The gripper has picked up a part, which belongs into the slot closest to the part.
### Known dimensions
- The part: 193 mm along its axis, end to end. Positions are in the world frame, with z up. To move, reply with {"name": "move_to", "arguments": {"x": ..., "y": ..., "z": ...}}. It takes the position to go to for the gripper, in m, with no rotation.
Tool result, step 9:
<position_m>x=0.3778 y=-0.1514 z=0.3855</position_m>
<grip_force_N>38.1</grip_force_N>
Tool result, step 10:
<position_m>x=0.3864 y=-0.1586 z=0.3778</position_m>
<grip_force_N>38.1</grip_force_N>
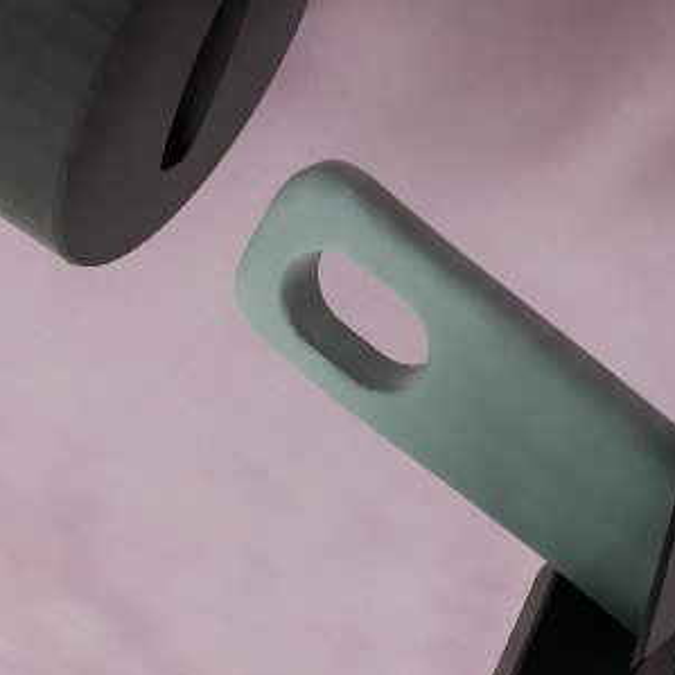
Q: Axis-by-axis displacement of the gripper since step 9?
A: x=0.0086 y=-0.0072 z=-0.0077
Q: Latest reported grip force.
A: 38.1 N
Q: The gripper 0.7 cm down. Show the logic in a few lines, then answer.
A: Now at x=0.3864 y=-0.1586 z=0.3778
Move by x=0.0000 y=0.0000 z=-0.0070
x: 0.3864 + 0.0000 = 0.3864
y: -0.1586 + 0.0000 = -0.1586
z: 0.3778 - 0.0070 = 0.3708
Final answer: {"name": "move_to", "arguments": {"x": 0.3864, "y": -0.1586, "z": 0.3708}}
